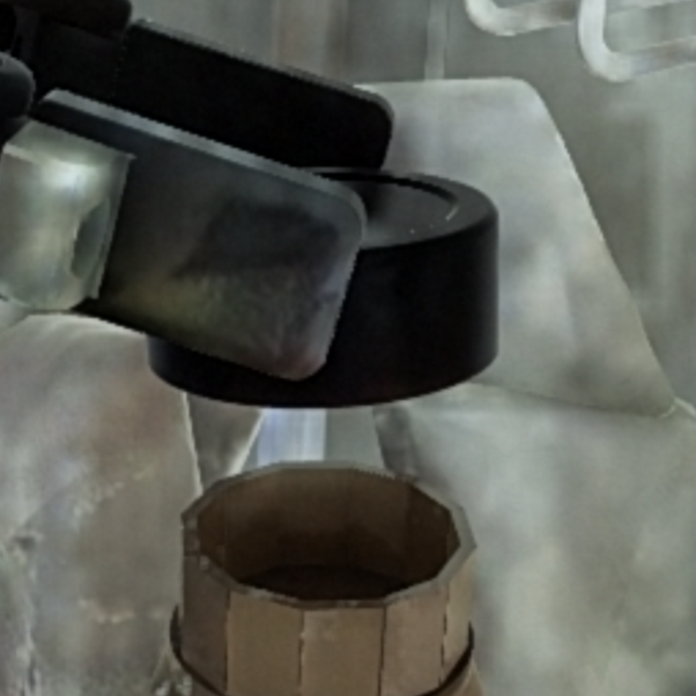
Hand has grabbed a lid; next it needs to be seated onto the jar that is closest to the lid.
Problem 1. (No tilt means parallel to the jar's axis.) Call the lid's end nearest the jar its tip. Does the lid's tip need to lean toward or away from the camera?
It needs to lean away from the camera.

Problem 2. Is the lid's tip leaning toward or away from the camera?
It's leaning toward the camera.

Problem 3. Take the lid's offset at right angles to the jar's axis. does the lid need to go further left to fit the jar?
no

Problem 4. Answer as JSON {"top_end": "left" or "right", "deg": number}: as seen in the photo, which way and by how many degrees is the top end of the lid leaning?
{"top_end": "left", "deg": 5}
